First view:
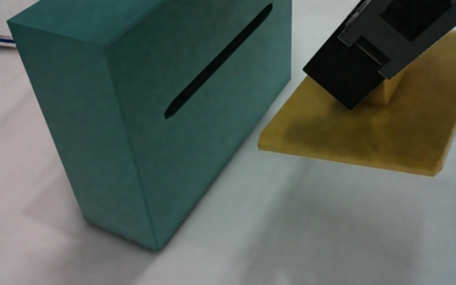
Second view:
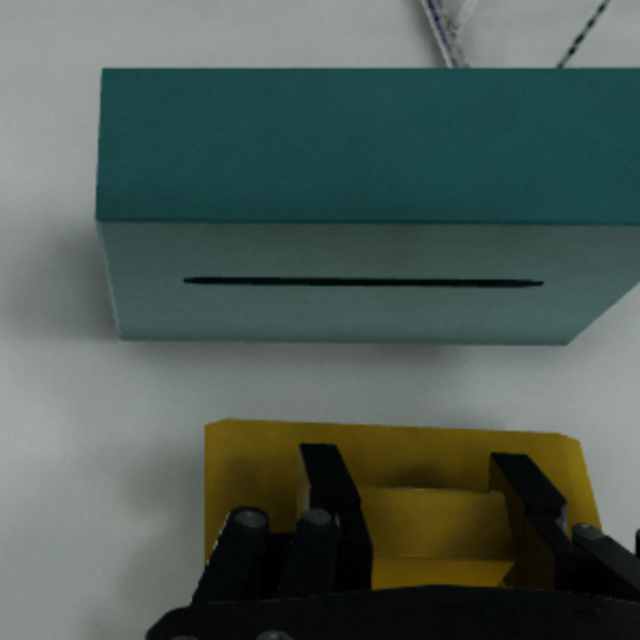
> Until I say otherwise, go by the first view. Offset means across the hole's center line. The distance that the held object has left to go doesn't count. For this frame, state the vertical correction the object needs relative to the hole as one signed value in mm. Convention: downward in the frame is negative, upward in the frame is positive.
+2.5 mm
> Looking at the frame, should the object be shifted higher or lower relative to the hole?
Higher
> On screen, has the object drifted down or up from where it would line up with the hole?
Down
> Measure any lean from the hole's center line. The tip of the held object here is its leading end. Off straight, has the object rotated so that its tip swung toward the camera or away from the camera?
Away from the camera
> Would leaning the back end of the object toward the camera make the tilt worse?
Yes
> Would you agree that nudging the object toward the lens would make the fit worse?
No
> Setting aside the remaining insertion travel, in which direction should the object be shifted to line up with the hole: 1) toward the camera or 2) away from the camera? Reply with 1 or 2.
1
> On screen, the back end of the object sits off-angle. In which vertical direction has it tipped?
Up
